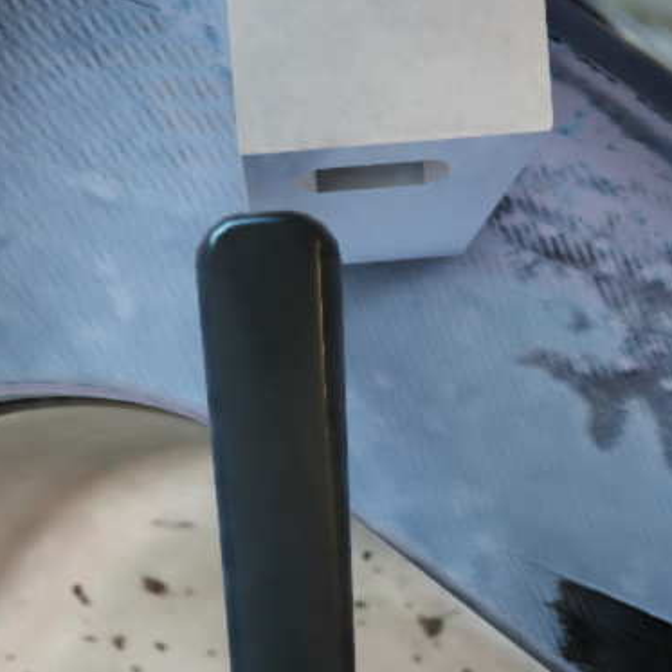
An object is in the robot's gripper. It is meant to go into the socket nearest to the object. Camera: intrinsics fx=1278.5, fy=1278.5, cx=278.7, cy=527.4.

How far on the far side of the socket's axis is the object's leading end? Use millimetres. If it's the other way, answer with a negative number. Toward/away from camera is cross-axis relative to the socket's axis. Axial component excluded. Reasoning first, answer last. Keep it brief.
Leading end at (264, 214), socket at (374, 176)
Gap along the axis ≈ 3.9 mm
Pushed straight in, it lands at (261, 181)
Its miss has a component of 5.1 px toward the camera
Scale that way ≈ 1.98 px/mm
Offset = 5.1 / 1.98 = 2.6 mm
Answer: -2.6

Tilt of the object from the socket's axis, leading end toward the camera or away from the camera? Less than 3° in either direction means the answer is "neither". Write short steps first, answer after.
If it were straight, the object would be seen about 78° from end-on
It's seen about 79° from end-on
Its back end leans 79 - 78 = 1° away from the camera, so its leading end points toward the camera
Answer: neither

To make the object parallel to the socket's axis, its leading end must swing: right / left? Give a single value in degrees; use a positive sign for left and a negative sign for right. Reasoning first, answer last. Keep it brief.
Leading end at (264, 214)
50 mm back along its center line: (288, 622)
If it were straight, that would be at (295, 622)
The difference has a component of 7.6 px left
At about 8.1 px/mm, that's 7.6 / 8.1 = 0.9 mm
Its back end leans asin(0.9 / 50) = 1° that way, so its leading end points right
Answer: 1
